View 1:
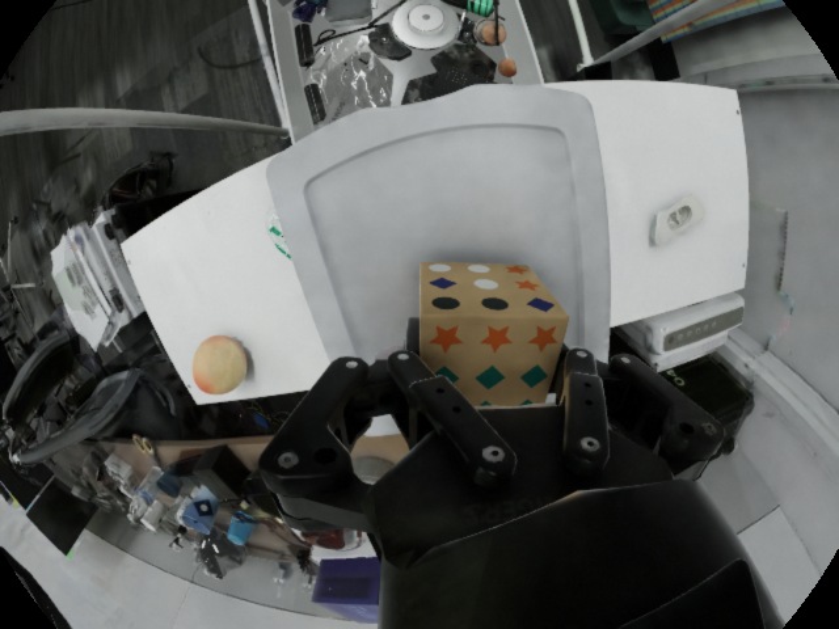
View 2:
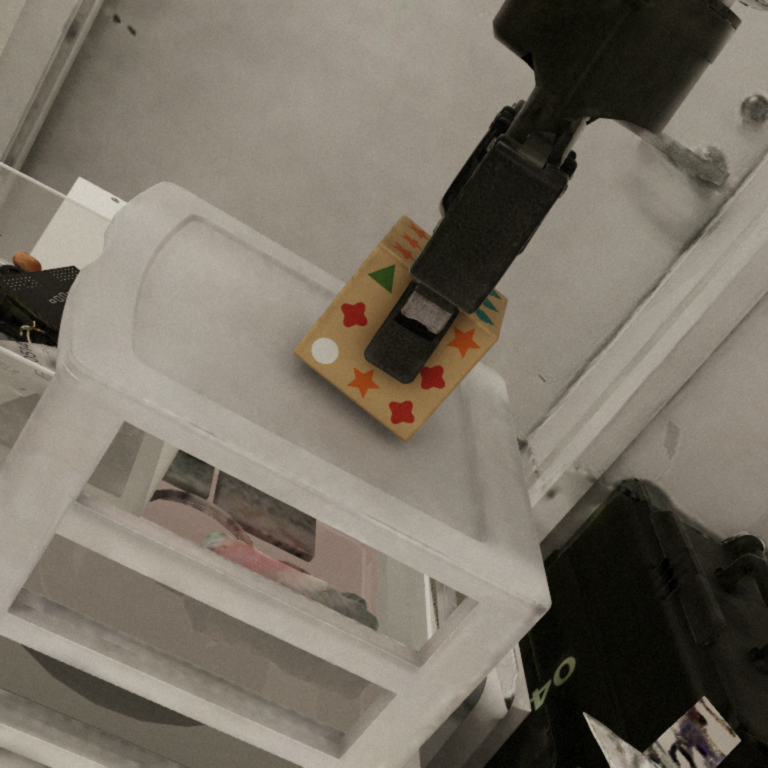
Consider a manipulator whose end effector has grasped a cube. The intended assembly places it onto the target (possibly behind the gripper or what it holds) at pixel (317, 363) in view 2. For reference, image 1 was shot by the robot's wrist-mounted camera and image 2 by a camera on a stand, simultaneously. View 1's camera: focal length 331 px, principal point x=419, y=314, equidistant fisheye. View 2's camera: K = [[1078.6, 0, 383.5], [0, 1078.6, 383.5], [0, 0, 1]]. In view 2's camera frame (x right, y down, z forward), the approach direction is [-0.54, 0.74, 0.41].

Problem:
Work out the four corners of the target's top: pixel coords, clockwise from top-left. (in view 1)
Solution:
x=299, y=170, x=560, y=115, x=581, y=369, x=377, y=406

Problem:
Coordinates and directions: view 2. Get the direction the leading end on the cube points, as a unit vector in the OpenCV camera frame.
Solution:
[-0.60, 0.71, 0.36]

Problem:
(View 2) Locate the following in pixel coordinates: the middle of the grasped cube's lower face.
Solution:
x=362, y=375

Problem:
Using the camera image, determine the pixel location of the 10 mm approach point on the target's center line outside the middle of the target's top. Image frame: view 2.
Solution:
x=330, y=345

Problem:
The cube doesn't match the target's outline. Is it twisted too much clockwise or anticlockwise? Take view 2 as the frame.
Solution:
clockwise

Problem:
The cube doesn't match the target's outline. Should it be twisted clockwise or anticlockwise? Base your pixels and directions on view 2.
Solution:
anticlockwise

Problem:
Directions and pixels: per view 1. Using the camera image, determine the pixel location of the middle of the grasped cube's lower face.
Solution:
x=471, y=311

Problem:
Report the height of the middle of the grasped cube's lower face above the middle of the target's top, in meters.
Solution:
0.0038 m

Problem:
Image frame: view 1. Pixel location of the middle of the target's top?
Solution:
x=460, y=277

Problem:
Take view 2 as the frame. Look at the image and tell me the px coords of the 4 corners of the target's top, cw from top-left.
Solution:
x=176, y=207, x=462, y=371, x=487, y=549, x=108, y=352

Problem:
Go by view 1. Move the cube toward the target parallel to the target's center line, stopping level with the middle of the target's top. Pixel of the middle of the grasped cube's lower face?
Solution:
x=470, y=308

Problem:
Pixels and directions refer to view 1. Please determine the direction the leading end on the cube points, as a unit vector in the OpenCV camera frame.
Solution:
[0.00, -0.48, 0.88]

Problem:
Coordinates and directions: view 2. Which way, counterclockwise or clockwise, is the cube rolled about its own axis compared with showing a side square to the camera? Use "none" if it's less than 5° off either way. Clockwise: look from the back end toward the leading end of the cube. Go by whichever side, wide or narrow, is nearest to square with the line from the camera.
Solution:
none

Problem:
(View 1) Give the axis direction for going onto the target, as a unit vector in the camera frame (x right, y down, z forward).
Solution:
[0.04, -0.41, 0.91]

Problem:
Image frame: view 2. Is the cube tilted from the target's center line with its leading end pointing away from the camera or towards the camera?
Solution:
Towards

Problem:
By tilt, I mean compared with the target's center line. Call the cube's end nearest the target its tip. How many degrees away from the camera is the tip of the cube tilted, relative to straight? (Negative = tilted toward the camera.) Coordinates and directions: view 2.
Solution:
-3°

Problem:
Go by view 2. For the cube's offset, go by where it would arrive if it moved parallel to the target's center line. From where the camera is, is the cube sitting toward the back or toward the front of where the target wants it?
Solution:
back

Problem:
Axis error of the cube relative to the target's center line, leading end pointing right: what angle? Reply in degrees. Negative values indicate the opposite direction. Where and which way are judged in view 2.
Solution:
-4

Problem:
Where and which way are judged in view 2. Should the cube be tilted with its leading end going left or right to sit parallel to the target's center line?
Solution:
Right

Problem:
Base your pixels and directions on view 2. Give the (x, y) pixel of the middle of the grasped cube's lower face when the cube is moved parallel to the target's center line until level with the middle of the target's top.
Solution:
x=357, y=382

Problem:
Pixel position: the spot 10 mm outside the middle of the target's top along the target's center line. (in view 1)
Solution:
x=461, y=283

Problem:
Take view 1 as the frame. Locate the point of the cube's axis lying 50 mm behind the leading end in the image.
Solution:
x=487, y=366

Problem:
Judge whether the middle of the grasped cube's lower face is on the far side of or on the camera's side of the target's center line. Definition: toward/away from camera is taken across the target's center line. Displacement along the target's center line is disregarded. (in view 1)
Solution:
Far side

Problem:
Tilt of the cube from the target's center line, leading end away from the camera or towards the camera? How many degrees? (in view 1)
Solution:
Towards, 5°
